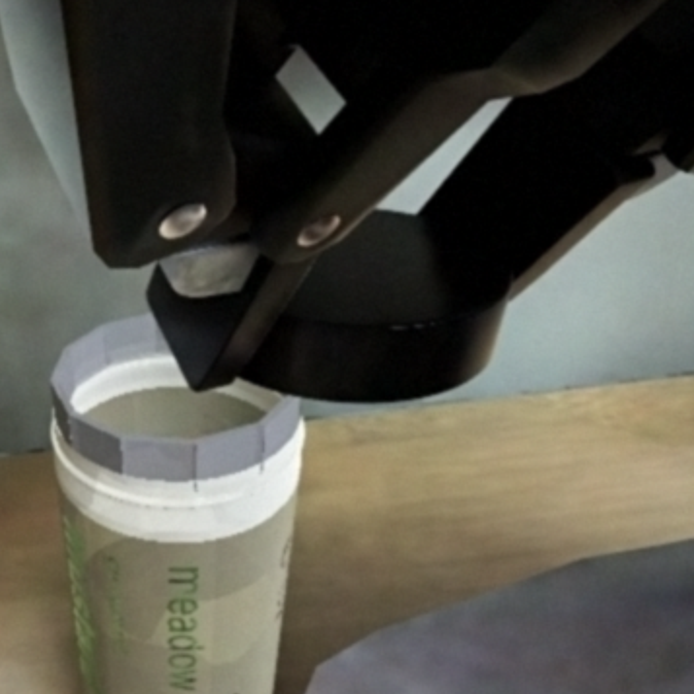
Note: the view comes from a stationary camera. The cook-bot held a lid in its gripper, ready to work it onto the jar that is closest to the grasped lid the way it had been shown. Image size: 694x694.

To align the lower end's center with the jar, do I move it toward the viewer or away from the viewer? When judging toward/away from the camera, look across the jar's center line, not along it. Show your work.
Lower end at (330, 322), jar at (172, 368)
Gap along the axis ≈ 4.1 mm
Pushed straight on, it lands at (327, 342)
Its miss has a component of 32.4 px away from the viewer
Scale that way ≈ 2.85 px/mm
Offset = 32.4 / 2.85 = 11.4 mm
So: Toward
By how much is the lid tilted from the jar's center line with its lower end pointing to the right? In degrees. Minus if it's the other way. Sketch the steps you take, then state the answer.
Lower end at (330, 322)
10 mm back along its center line: (337, 272)
If it were straight, that would be at (335, 272)
The difference has a component of 1.3 px to the right
At about 6.29 px/mm, that's 1.3 / 6.29 = 0.2 mm
Its top leans asin(0.2 / 10) = 1° that way, so its lower end points to the left
So: -1
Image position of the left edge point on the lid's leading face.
(186, 316)
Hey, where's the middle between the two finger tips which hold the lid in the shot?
(314, 317)
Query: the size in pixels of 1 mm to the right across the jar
5.6
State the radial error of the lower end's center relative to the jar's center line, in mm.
29.2 mm
